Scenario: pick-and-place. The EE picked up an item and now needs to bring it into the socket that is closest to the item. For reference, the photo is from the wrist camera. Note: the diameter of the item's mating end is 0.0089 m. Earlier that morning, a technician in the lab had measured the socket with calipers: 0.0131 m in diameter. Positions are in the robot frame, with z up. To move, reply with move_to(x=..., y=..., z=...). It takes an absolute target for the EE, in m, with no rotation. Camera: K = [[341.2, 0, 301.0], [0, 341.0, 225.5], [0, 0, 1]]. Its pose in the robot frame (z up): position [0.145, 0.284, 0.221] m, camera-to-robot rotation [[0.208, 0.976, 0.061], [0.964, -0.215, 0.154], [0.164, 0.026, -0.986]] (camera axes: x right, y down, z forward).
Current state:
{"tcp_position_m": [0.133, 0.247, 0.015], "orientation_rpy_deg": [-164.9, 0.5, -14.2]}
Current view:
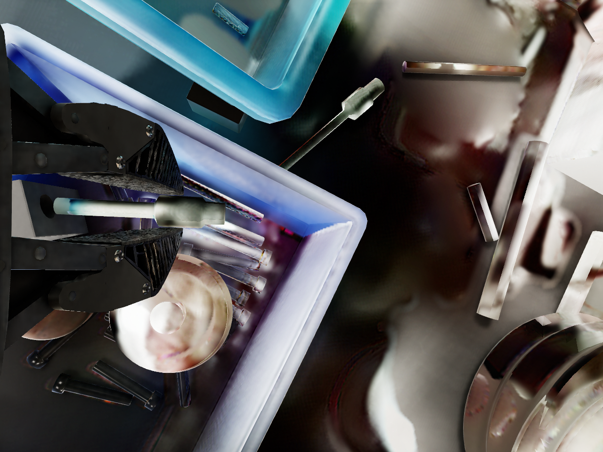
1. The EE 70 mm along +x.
move_to(x=0.203, y=0.247, z=0.015)
